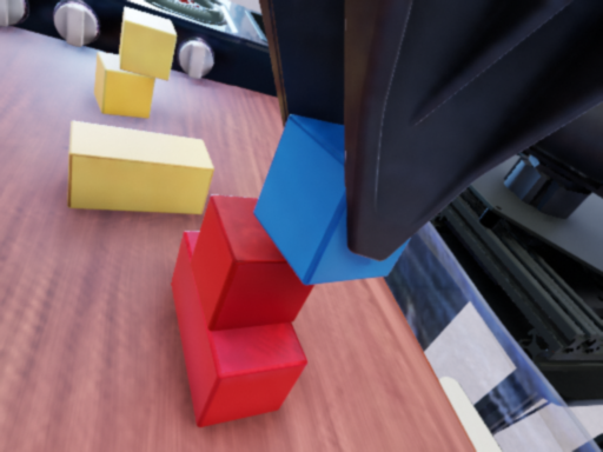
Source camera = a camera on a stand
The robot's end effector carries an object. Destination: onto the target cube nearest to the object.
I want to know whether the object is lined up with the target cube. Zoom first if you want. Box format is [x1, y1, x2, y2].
[120, 70, 470, 420]
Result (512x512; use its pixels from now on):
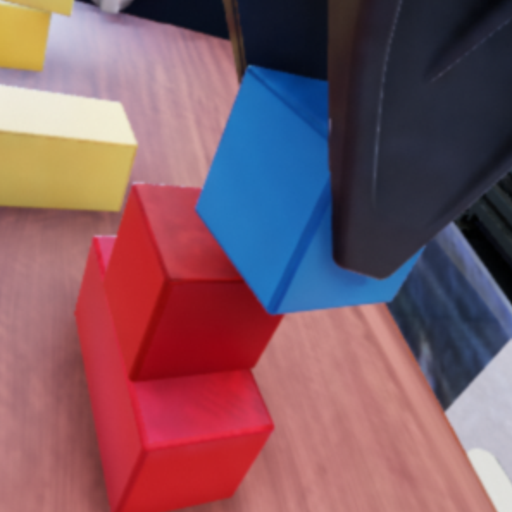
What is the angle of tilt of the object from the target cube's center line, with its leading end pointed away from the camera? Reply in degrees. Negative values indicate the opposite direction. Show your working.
Leading end at (291, 256)
10 mm back along its center line: (312, 212)
If it were straight, that would be at (312, 214)
The difference has a component of 2.6 px further from the camera
At about 2.84 px/mm, that's 2.6 / 2.84 = 0.9 mm
Its top leans asin(0.9 / 10) = 5° that way, so its leading end points nearer to the camera
So: -5
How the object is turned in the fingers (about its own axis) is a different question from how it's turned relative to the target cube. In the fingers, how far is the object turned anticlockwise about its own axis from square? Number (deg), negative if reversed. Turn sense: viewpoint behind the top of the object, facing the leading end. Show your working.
Across its leading end, its midline runs from (253, 211) to (336, 310)
Square in the fingers, that would run from (259, 211) to (329, 310)
So it's rolled about 6° anticlockwise
So: 6
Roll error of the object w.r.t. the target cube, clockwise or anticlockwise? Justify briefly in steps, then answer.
Across its leading end, its midline runs from (253, 211) to (336, 310)
Matched to the target cube, that would run from (260, 211) to (328, 310)
So it's rolled about 6° anticlockwise
So: Anticlockwise
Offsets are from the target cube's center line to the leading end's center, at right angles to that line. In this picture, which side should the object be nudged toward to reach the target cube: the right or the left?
It should be nudged toward the left.
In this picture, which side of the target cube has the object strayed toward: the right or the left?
It has strayed toward the right.
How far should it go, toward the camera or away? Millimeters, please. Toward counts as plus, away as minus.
-7.6 mm
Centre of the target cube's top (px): (218, 229)
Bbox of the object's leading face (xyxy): [191, 209, 392, 318]
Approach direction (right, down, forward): [-0.35, 0.76, 0.55]
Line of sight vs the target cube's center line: 55°
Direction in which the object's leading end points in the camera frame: [-0.35, 0.81, 0.47]
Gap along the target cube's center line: 6.6 mm
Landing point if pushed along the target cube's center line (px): (278, 281)
